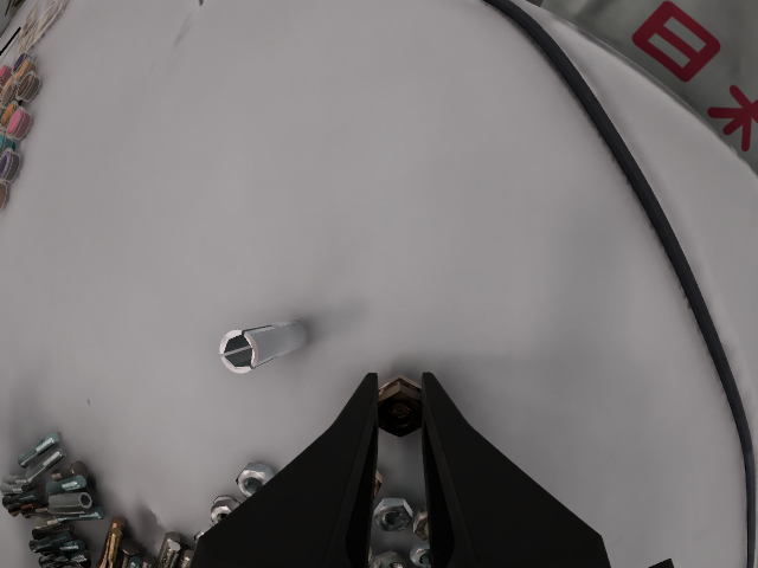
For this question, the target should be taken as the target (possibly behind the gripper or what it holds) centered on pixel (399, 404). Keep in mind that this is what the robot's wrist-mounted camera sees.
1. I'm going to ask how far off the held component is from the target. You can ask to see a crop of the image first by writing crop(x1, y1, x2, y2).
crop(340, 360, 460, 480)
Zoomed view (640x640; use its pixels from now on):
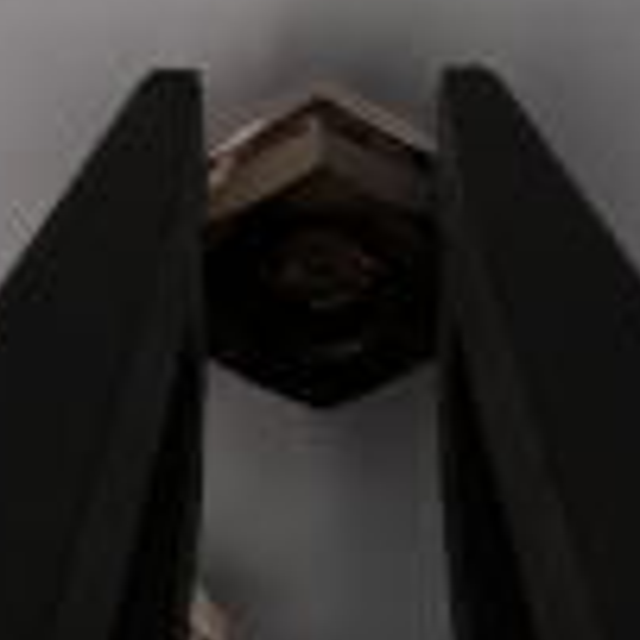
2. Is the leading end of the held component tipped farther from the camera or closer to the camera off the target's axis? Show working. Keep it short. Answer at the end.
Leading end at (321, 247)
10 mm back along its center line: (321, 318)
If it were straight, that would be at (322, 298)
The difference has a component of 19.6 px farther from the camera
At about 15.79 px/mm, that's 19.6 / 15.79 = 1.2 mm
Its back end leans asin(1.2 / 10) = 7° that way, so its leading end points closer to the camera
Final answer: closer
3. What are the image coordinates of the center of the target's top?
(321, 235)
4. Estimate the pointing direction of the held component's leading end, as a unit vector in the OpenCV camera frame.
[0.05, -0.08, 1.00]
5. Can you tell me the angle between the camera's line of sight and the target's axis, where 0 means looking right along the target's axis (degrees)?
17°
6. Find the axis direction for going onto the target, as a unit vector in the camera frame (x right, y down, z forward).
[0.05, 0.04, 1.00]
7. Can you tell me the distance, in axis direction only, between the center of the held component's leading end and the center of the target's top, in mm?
1.3 mm
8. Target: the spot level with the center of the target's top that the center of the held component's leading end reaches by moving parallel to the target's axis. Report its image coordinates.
(320, 241)
